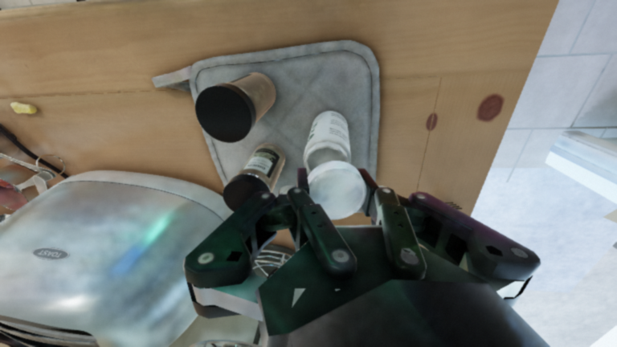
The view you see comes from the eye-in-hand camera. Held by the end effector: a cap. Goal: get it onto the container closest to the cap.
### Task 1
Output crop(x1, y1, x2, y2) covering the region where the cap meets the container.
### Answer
crop(270, 120, 380, 230)
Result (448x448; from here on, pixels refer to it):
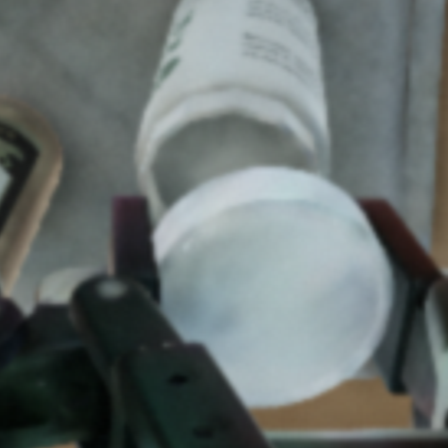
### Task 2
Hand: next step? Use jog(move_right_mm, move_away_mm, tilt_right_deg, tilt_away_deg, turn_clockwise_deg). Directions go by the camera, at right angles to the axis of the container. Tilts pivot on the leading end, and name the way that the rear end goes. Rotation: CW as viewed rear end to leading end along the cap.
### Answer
jog(-6.5, -3.9, -9, 4, 0)
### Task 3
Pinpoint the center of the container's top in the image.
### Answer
(228, 189)
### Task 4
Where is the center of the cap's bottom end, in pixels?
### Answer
(260, 272)
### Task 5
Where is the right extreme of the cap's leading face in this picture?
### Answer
(376, 268)
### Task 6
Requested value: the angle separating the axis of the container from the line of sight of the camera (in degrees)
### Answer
29.6 degrees
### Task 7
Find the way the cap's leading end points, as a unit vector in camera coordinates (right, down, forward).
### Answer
[-0.05, -0.47, 0.88]
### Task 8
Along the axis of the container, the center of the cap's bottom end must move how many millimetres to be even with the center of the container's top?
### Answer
22.7 mm
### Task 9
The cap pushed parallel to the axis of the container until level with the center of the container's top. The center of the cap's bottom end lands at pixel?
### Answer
(260, 207)
